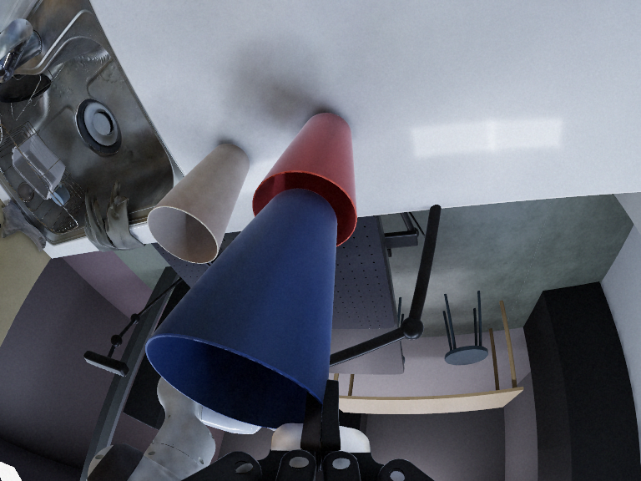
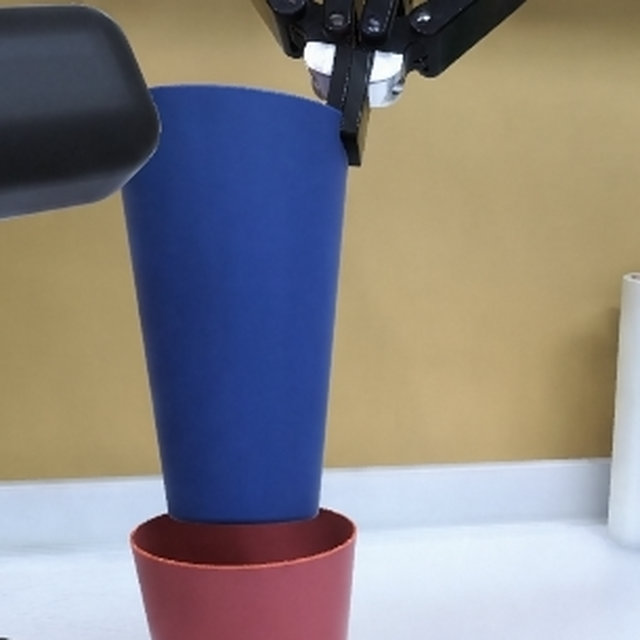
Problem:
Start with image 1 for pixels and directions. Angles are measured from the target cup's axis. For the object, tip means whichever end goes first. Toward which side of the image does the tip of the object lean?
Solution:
Right

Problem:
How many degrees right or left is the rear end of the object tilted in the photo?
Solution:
4° left.

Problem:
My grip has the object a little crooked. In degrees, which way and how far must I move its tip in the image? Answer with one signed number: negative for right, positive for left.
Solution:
4°

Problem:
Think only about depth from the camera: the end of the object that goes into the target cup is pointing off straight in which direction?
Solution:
Away from the camera

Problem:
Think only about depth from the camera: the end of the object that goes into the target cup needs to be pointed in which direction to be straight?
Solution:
Toward the camera
